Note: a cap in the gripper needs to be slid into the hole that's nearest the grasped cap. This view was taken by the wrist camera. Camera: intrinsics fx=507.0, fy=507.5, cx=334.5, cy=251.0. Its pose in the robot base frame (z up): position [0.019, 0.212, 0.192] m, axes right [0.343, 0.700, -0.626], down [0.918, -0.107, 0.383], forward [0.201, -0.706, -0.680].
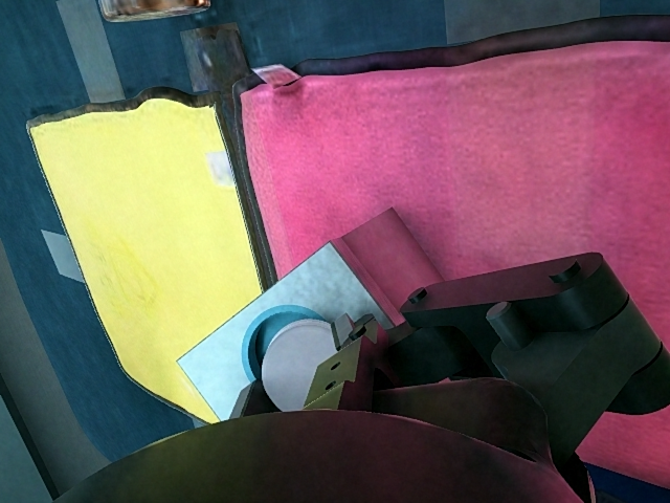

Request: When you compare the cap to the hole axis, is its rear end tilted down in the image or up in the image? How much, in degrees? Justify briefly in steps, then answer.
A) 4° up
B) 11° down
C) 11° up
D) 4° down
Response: Leading end at (309, 363)
10 mm back along its center line: (309, 369)
If it were straight, that would be at (303, 371)
The difference has a component of 1.9 px up in the image
At about 2.82 px/mm, that's 1.9 / 2.82 = 0.7 mm
Its rear end leans asin(0.7 / 10) = 4° that way, so its leading end points down in the image
Answer: A
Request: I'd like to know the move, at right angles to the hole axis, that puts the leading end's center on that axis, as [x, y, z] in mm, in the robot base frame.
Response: [-3.5, -6.8, 4.1]
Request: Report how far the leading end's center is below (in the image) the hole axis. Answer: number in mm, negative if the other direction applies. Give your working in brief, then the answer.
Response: Leading end at (309, 363), hole at (290, 355)
Gap along the axis ≈ 5.8 mm
Pushed straight in, it lands at (312, 358)
Its miss has a component of 2.1 px down in the image
Scale that way ≈ 2.58 px/mm
Offset = 2.1 / 2.58 = 0.8 mm
Answer: 0.8
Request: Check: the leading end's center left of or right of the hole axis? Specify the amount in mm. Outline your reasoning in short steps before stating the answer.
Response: Leading end at (309, 363), hole at (290, 355)
Gap along the axis ≈ 5.8 mm
Pushed straight in, it lands at (312, 358)
Its miss has a component of 22.2 px right
Scale that way ≈ 2.57 px/mm
Offset = 22.2 / 2.57 = 8.6 mm
Answer: Right, 8.6 mm
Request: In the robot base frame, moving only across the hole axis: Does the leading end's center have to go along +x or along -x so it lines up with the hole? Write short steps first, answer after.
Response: Move right ≈ -8.6 mm, along [0.32, 0.80, -0.51]
Move down in the image ≈ -0.8 mm, along [0.93, -0.16, 0.34]
x: -8.6 × 0.32 + -0.8 × 0.93 = -3.5 mm
Answer: -x
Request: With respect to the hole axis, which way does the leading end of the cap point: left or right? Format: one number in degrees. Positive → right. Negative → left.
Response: -11
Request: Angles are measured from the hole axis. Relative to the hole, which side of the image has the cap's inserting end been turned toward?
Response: Left
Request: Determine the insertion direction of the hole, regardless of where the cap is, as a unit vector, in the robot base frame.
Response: [0.19, -0.58, -0.79]
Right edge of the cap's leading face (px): (353, 363)
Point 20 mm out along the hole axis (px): (276, 371)
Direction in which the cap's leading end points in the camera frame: [-0.03, 0.00, 1.00]
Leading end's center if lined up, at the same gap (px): (286, 359)
